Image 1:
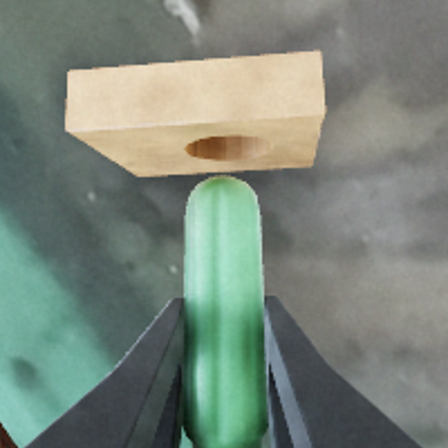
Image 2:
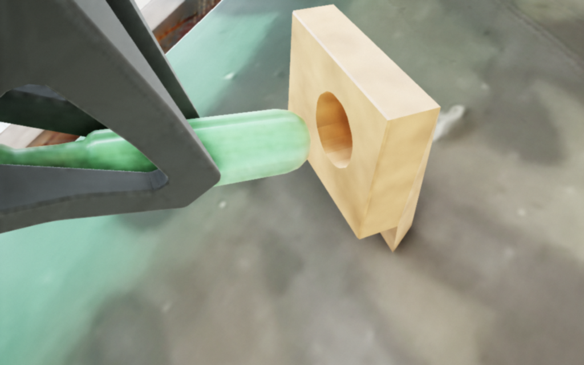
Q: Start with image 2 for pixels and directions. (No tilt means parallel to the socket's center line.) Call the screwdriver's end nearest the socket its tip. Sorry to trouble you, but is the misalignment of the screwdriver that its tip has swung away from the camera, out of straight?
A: Yes
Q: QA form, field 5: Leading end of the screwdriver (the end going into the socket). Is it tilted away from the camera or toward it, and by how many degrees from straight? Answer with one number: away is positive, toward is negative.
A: 5°
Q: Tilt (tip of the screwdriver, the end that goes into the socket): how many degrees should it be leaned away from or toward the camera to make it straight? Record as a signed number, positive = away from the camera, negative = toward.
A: -5°
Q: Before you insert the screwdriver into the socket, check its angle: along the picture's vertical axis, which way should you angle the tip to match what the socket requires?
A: Up
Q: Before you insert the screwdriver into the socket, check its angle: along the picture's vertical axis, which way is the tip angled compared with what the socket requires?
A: Down
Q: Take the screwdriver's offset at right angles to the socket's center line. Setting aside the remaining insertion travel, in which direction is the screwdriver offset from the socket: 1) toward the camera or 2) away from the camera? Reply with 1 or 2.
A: 2
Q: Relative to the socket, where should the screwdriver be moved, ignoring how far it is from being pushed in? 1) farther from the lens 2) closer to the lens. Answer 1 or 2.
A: 2
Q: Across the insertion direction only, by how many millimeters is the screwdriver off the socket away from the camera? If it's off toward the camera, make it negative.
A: +3.4 mm
